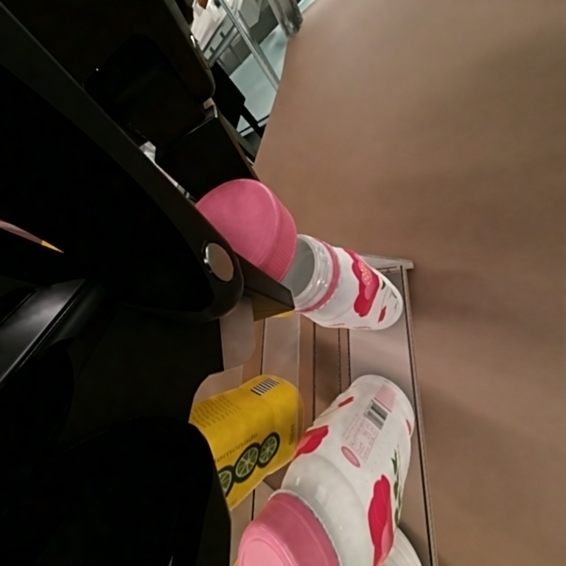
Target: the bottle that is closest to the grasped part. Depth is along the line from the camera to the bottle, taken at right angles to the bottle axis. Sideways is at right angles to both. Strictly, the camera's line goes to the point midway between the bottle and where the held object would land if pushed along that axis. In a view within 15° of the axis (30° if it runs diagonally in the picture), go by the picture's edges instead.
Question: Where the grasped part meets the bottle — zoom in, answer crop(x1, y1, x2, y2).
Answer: crop(170, 160, 350, 340)
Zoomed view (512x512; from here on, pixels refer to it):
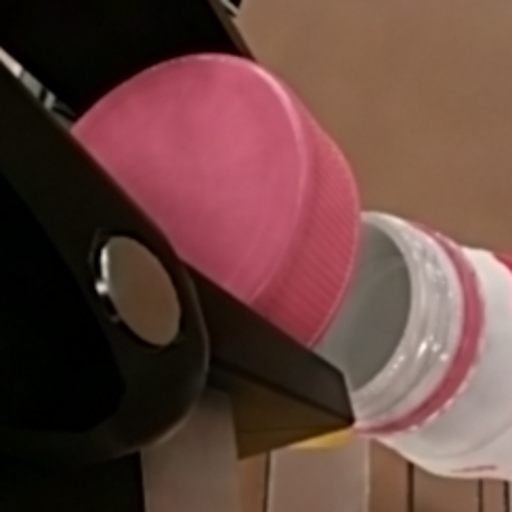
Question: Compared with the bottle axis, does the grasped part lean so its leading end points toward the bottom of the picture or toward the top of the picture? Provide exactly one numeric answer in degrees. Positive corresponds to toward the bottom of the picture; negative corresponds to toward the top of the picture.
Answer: 9
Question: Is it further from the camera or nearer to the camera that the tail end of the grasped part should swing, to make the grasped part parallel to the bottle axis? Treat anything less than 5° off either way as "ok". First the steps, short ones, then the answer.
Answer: If it were straight, the grasped part would be seen about 56° from end-on
It's seen about 44° from end-on
Its tail end leans 56 - 44 = 12° nearer to the camera, so its leading end points further from the camera
Answer: Further
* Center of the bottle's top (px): (329, 308)
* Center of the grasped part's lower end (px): (207, 253)
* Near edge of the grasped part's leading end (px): (337, 314)
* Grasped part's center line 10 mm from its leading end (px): (153, 214)
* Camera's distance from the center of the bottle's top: 8.3 cm
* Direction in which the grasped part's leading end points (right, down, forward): [0.38, 0.25, 0.89]
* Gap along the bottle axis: 26.2 mm
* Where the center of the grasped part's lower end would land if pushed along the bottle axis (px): (331, 305)
